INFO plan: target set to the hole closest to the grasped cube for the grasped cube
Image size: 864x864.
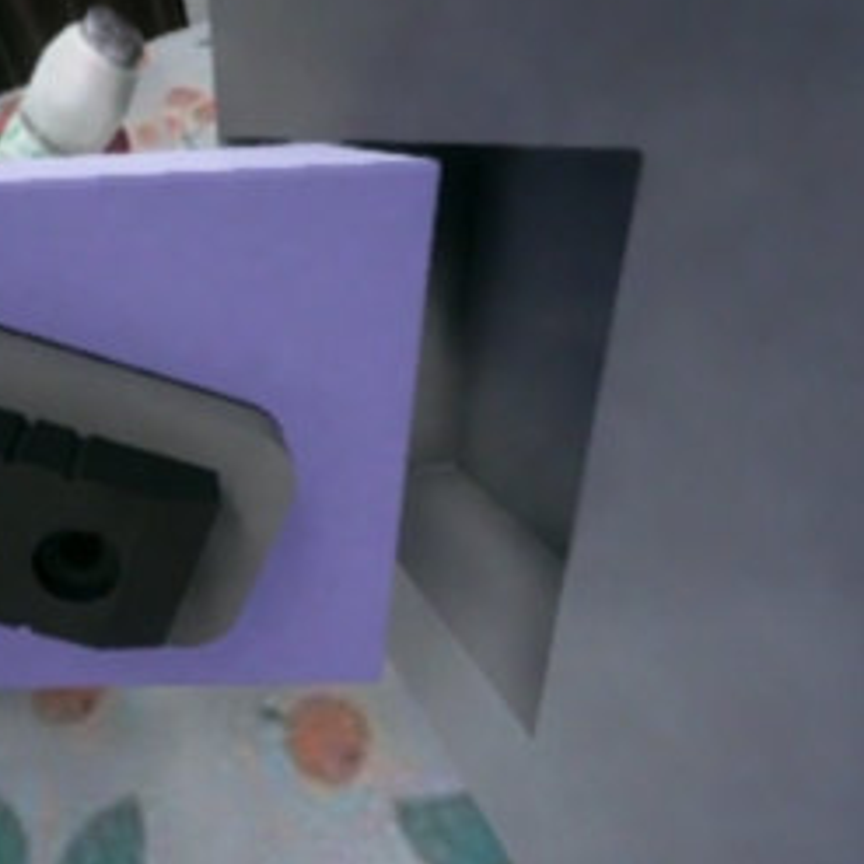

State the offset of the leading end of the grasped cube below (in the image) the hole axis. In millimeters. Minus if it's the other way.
-3.4
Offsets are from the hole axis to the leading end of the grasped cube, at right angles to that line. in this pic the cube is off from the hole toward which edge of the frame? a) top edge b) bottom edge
a
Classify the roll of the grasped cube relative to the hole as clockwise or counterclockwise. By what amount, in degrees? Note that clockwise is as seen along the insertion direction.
0 degrees
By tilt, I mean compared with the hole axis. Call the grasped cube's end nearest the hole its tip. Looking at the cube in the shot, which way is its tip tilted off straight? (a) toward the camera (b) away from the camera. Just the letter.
a
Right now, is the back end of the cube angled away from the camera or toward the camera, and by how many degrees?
Away from the camera, 7 degrees
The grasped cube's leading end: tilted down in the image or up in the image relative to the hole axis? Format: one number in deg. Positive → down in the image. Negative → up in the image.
6
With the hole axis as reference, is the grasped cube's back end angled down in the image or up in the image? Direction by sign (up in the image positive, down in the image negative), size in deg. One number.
6
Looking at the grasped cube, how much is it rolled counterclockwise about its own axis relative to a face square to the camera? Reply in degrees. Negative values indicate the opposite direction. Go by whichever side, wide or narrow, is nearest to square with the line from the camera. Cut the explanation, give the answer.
-20
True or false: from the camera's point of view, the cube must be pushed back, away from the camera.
False
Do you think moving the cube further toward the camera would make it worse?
No
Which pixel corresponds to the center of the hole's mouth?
[422, 393]
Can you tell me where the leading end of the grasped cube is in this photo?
[347, 374]
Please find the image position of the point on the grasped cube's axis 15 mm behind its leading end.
[223, 379]
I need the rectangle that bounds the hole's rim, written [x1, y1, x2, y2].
[339, 140, 644, 741]
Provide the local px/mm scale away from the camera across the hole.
4.1
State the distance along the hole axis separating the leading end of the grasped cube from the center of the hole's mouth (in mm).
5.5 mm
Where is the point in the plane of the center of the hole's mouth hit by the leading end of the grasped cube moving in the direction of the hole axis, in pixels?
[390, 368]
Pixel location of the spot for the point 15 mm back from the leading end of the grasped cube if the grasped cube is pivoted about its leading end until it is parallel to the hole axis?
[226, 392]
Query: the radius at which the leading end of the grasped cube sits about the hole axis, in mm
8.2 mm
